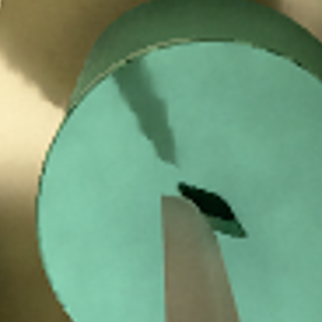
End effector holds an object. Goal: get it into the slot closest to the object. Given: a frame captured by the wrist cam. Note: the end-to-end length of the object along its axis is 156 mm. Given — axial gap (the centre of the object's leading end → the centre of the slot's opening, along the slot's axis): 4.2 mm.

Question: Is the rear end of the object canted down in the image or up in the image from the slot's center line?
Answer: down

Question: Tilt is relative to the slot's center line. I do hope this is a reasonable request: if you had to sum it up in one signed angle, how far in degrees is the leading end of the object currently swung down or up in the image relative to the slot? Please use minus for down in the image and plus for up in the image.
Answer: +8°

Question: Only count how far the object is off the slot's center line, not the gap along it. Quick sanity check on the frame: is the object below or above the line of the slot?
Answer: Above

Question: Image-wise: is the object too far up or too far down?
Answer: Too far up

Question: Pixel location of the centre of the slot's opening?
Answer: (211, 211)

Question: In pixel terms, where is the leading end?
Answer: (186, 206)

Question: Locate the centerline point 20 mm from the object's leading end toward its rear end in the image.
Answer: (191, 247)

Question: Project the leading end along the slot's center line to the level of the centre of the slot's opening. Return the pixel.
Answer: (185, 203)

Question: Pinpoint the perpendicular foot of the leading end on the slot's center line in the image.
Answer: (213, 214)

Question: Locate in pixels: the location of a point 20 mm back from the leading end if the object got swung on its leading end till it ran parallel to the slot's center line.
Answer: (193, 223)
